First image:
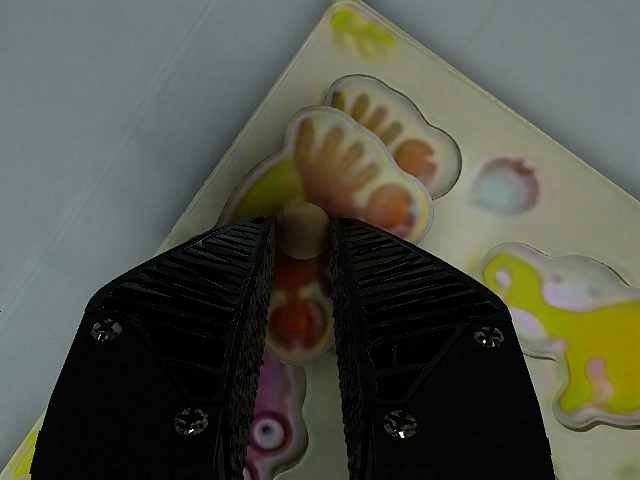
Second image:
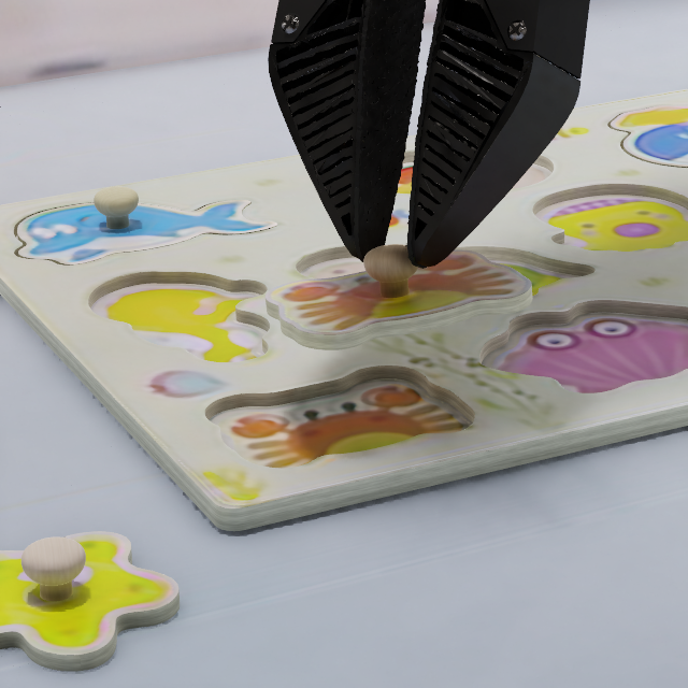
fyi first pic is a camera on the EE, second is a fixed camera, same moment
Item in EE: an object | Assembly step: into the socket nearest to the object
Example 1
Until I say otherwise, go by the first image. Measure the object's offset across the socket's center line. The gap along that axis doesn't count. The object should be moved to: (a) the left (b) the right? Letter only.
b

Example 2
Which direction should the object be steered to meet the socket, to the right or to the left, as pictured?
It should be steered to the right.

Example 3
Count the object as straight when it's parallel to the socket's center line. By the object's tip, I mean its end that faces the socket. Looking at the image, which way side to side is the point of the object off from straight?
Left

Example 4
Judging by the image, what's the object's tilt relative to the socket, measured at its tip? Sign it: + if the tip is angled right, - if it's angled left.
-5.0°

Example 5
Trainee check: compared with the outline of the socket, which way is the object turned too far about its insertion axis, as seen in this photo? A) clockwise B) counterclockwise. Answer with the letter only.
A

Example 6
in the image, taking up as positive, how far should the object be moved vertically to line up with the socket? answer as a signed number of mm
+11.4 mm

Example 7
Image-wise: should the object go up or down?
Up

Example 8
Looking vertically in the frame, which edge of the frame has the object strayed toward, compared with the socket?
The bottom edge
